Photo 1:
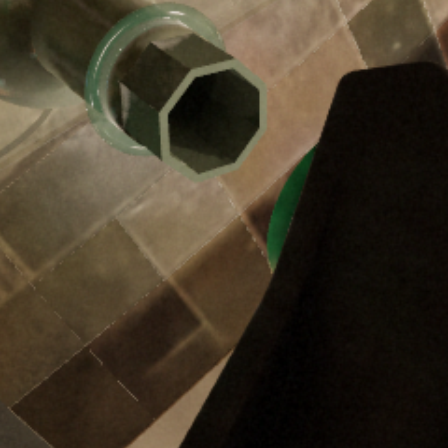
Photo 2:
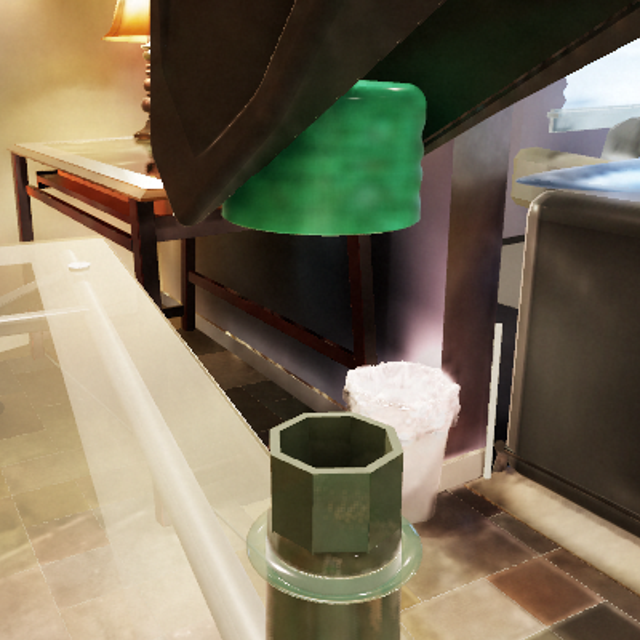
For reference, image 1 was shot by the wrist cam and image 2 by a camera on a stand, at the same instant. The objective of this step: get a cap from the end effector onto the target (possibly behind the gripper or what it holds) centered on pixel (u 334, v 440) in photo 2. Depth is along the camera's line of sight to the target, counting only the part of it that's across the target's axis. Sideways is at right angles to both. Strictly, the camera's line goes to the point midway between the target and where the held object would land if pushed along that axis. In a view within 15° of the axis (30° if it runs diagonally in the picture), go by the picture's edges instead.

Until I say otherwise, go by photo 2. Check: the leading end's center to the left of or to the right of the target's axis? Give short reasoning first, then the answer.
Leading end at (319, 216), target at (334, 440)
Gap along the axis ≈ 33.6 mm
Pushed straight on, it lands at (318, 447)
Its miss has a component of 15.7 px to the left
Scale that way ≈ 6.9 px/mm
Offset = 15.7 / 6.9 = 2.3 mm
Final answer: Left

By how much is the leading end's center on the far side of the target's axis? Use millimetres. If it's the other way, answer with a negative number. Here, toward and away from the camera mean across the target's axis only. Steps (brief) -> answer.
Photo 2: leading end at (319, 216), target at (334, 440)
Photo 1: leading end at (351, 209), target at (215, 121)
Let g be the gap along the axis, d the offset away from photo 2's camera, and s the offset to the right in photo 2
s ≈ -2.3 mm
In photo 2 it looks 28.8 mm out along the axis: 0.89 g + 0.46 d + 0.01 s = 28.8
In photo 1 it looks -0.4 mm across the axis (down is positive): -0.62 d + 0.78 s = -0.4
Solving: g = 33.5 mm, d = -2.2 mm
Final answer: -2.2
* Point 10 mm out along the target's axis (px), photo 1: (253, 148)
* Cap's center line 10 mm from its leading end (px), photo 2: (322, 137)
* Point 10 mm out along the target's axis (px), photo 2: (335, 377)
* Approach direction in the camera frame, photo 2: [0.02, 0.95, 0.31]
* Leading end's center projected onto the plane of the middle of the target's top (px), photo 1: (203, 110)
